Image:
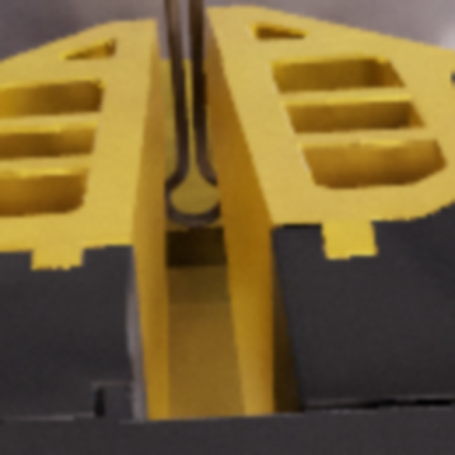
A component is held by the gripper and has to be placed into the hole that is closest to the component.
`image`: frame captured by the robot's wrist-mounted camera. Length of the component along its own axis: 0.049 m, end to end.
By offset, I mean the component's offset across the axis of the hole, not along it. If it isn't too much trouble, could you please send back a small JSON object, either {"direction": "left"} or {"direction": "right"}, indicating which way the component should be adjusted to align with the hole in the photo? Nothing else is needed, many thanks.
{"direction": "right"}
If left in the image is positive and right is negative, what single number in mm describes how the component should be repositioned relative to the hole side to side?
-2 mm
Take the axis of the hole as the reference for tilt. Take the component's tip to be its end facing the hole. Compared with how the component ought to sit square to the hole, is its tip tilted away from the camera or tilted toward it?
Toward it
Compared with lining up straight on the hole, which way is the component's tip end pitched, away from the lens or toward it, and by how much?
Toward the lens, 9°
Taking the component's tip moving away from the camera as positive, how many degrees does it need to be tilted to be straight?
9°
